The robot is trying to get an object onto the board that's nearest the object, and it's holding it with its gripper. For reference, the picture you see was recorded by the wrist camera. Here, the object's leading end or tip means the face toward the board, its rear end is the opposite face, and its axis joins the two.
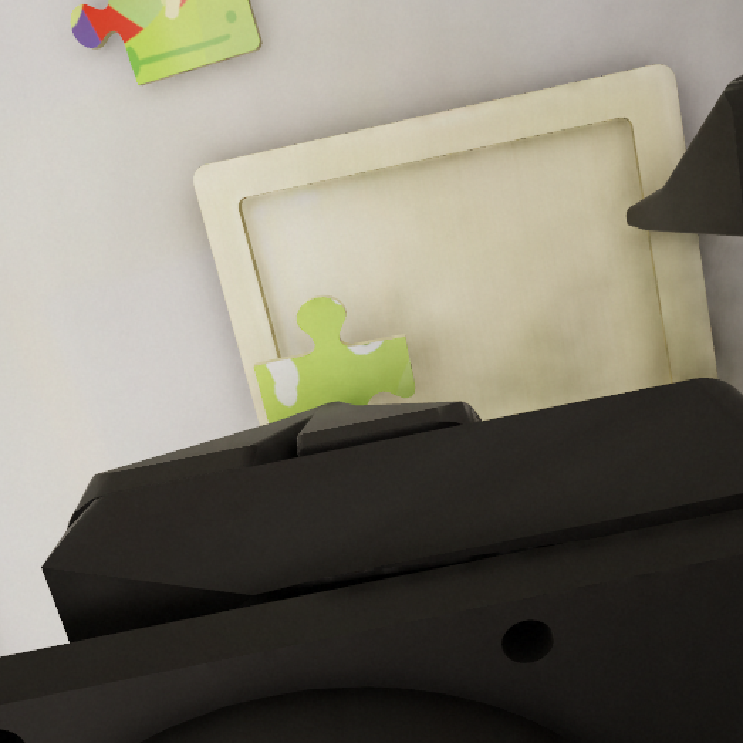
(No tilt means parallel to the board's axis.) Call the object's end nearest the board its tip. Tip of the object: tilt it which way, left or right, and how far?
7° to the right
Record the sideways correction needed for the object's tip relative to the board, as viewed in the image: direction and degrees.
Right, 7°
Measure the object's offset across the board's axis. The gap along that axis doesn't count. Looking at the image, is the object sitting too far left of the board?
Yes
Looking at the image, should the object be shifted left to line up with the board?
No
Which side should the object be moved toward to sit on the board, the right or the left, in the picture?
right
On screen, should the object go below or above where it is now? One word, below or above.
above
